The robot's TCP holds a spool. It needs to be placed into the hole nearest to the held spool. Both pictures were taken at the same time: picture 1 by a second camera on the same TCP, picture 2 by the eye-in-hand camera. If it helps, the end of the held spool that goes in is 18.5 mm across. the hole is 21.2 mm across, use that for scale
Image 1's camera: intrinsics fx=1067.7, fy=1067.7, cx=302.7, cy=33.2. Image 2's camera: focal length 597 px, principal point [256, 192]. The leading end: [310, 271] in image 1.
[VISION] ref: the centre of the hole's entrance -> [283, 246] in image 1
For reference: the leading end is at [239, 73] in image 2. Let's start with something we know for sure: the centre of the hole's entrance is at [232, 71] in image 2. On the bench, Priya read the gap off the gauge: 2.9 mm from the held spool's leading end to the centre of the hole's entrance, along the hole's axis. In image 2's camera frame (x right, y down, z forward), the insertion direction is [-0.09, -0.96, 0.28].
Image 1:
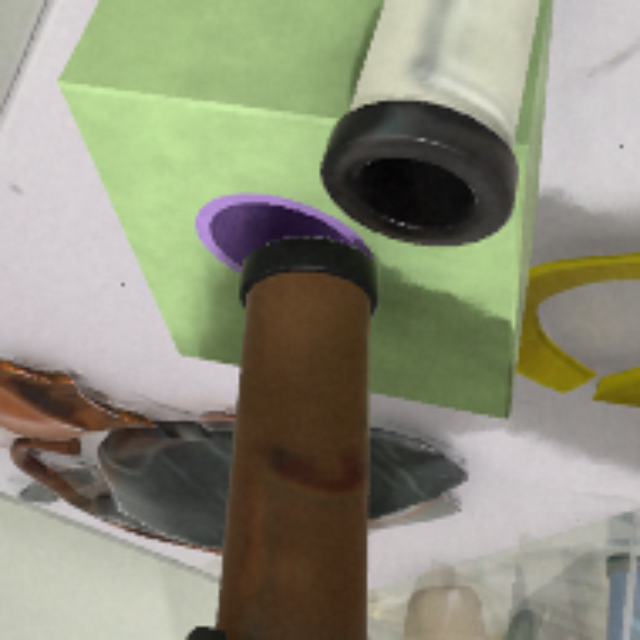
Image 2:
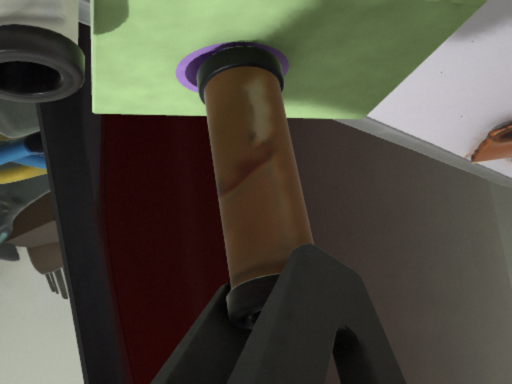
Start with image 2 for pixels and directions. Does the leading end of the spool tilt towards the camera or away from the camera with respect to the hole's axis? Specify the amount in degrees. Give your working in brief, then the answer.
If it were straight, the spool would be seen about 63° from end-on
It's seen about 51° from end-on
Its tail end leans 63 - 51 = 12° towards the camera, so its leading end points away from the camera
Answer: away, 12°
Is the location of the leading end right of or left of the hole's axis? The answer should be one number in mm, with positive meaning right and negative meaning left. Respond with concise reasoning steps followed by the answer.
Leading end at [239, 73], hole at [232, 71]
Gap along the axis ≈ 2.9 mm
Pushed straight in, it lands at [238, 61]
Its miss has a component of 6.5 px right
Scale that way ≈ 4.52 px/mm
Offset = 6.5 / 4.52 = 1.4 mm
Answer: 1.4
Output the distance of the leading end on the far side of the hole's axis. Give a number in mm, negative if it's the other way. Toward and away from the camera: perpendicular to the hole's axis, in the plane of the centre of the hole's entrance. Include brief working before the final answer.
Image 2: leading end at [239, 73], hole at [232, 71]
Image 1: leading end at [310, 271], hole at [283, 246]
Let g be the gap along the axis, d the offset away from image 2's camera, and s the offset to the right in image 2
s ≈ 1.4 mm
In image 2 it looks 0.6 mm out along the axis: 0.89 g + 0.46 d = 0.6
In image 1 it looks 4.4 mm across the axis (right is positive): -0.85 d + 0.52 s = 4.4
Solving: g = 2.9 mm, d = -4.3 mm
Answer: -4.3
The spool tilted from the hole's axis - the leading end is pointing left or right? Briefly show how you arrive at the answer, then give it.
Leading end at [239, 73]
30 mm back along its center line: [256, 196]
If it were straight, that would be at [251, 207]
The difference has a component of 5.0 px right
At about 5.05 px/mm, that's 5.0 / 5.05 = 1.0 mm
Its tail end leans asin(1.0 / 30) = 2° that way, so its leading end points left
Answer: left
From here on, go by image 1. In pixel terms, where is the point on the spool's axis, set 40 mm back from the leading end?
[291, 593]
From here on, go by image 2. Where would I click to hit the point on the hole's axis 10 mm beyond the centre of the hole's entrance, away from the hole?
[236, 112]
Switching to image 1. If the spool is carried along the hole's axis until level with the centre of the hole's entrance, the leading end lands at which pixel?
[315, 253]
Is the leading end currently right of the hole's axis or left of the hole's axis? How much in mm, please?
right, 4.4 mm
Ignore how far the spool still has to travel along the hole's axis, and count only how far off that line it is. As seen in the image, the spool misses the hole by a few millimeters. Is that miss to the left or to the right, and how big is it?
To the right, 4.4 mm
